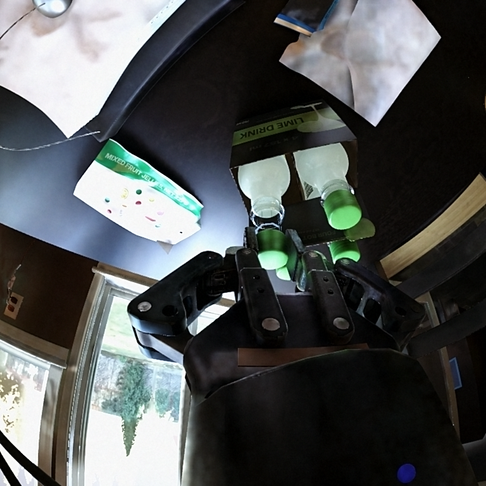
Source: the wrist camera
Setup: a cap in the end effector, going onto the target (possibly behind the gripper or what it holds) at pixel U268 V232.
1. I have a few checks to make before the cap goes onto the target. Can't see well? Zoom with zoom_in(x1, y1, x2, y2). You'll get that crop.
zoom_in(210, 190, 310, 290)
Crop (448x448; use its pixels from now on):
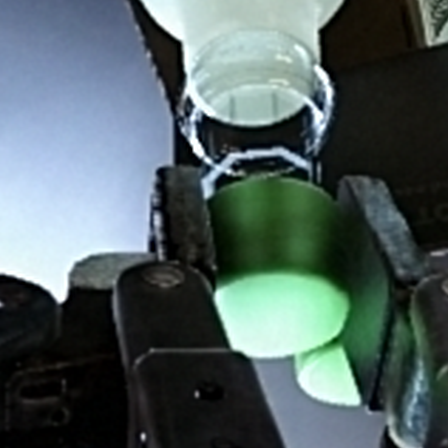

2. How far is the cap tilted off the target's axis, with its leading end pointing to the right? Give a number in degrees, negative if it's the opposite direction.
0

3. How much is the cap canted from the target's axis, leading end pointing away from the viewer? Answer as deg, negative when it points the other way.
-1

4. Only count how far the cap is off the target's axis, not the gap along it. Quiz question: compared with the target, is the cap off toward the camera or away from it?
Away from it

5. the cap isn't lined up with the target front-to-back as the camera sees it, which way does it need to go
forward, toward the camera
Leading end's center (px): x=266, y=225
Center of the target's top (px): x=263, y=190
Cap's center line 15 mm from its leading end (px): x=271, y=302
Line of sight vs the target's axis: 48 degrees
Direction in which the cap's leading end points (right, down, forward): [0.01, -0.79, 0.62]
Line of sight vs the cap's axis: 52 degrees
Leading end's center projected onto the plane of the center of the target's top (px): x=264, y=200
